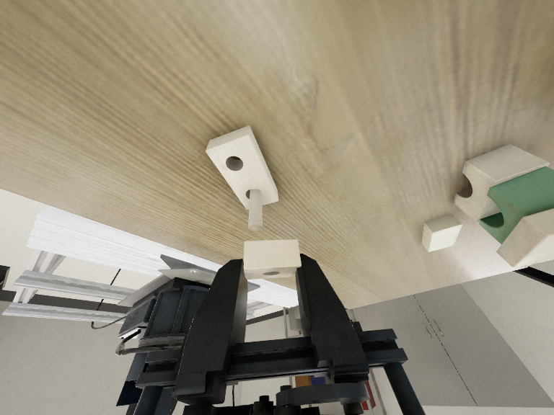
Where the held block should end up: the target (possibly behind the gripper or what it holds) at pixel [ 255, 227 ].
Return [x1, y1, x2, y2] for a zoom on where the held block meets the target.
[230, 200, 330, 300]
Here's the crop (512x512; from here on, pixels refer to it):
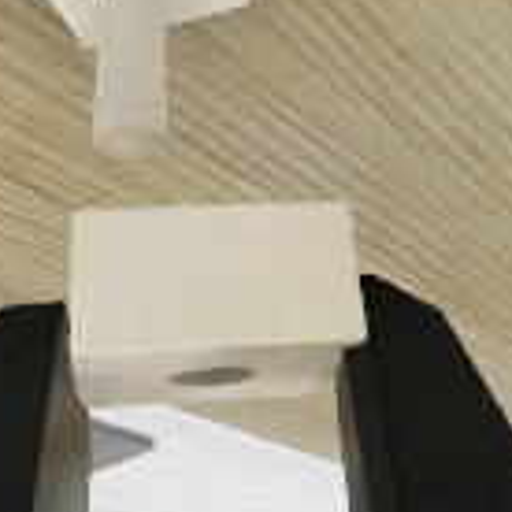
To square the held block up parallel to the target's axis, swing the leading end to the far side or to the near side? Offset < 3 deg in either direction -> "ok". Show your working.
If it were straight, the held block would be seen about 60° from end-on
It's seen about 72° from end-on
Its back end leans 72 - 60 = 12° to the far side, so its leading end points to the near side
=> Far side
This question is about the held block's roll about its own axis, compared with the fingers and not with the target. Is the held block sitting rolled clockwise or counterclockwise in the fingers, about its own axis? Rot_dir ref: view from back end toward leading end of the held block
Clockwise
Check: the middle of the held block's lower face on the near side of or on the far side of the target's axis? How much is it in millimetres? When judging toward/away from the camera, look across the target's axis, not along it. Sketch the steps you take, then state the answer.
Leading end at x=203, y=246, target at x=130, y=142
Gap along the axis ≈ 13.4 mm
Pushed straight on, it lands at x=198, y=155
Its miss has a component of 15.5 px to the far side
Scale that way ≈ 4.59 px/mm
Offset = 15.5 / 4.59 = 3.4 mm
=> Far side, 3.4 mm
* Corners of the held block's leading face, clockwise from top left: x=69, y=206, x=351, y=196, x=305, y=277, x=81, y=288
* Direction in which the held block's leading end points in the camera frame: [-0.08, -0.85, 0.53]
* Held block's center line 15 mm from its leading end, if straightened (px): x=209, y=369
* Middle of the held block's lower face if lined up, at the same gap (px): x=128, y=235
